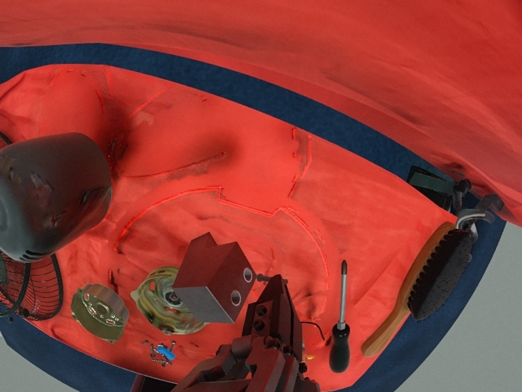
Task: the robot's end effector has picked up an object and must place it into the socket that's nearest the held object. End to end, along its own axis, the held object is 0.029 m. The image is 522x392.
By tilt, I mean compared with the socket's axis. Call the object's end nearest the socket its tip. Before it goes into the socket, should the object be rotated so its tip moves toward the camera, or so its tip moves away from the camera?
It should be rotated so its tip moves toward the camera.

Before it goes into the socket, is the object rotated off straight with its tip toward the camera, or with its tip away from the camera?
It's rotated with its tip away from the camera.

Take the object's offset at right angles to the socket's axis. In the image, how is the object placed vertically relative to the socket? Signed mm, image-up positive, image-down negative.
-2.9 mm

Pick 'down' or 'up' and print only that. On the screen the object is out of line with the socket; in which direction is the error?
down

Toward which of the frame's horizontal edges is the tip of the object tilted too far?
Toward the top edge

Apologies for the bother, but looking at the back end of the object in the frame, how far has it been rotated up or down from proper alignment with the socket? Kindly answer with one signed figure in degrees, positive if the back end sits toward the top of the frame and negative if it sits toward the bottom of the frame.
-11°

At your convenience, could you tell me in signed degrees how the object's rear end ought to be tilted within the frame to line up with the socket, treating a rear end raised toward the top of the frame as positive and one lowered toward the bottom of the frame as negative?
+11°
